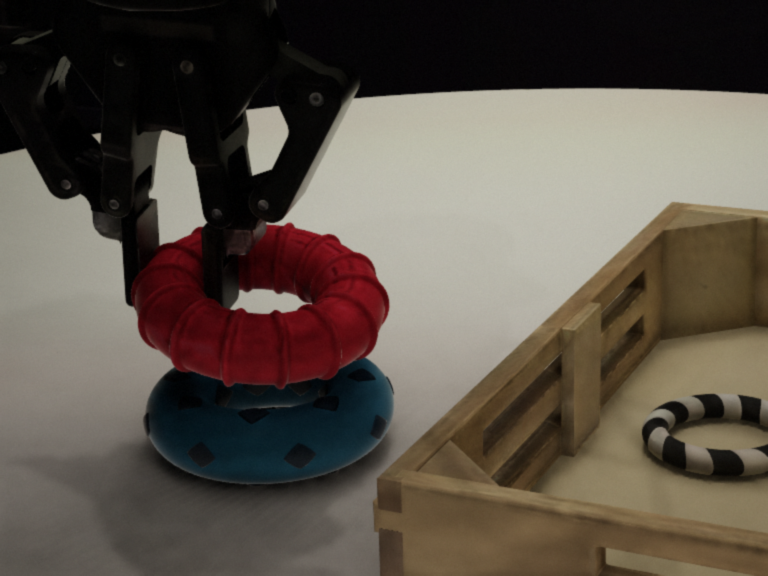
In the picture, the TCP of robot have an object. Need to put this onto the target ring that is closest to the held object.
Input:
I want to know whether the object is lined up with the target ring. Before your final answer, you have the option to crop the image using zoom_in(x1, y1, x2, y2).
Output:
zoom_in(10, 130, 450, 570)
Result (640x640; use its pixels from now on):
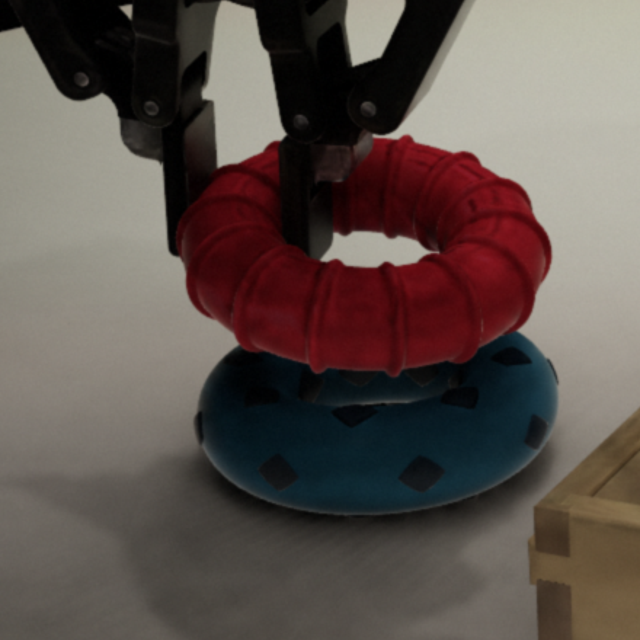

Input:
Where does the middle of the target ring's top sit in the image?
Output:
(375, 354)

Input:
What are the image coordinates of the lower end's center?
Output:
(362, 295)

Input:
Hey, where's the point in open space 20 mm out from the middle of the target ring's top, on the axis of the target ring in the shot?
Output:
(370, 284)

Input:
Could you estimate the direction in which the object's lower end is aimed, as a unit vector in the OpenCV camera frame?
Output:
[-0.07, 0.86, 0.50]

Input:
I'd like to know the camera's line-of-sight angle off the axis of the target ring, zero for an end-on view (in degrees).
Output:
68 degrees

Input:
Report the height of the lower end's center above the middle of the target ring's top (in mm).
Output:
18 mm

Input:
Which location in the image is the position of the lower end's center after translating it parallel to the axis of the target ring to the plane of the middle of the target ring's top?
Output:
(367, 358)

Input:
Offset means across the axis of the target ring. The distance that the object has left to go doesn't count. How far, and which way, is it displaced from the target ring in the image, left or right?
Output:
2 mm left

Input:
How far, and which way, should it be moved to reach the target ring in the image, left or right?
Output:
2 mm right

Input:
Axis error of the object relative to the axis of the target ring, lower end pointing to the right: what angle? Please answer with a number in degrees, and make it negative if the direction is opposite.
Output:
-6

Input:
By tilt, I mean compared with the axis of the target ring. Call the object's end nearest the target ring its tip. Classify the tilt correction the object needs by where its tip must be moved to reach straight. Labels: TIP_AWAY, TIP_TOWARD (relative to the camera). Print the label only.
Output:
TIP_TOWARD

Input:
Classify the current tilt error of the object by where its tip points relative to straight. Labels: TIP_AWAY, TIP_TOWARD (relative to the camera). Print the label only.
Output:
TIP_AWAY

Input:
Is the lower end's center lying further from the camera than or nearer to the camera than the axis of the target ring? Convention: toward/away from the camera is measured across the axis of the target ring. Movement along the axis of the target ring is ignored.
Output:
nearer

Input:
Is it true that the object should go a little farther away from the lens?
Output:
Yes

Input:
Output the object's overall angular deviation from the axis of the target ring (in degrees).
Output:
12 degrees
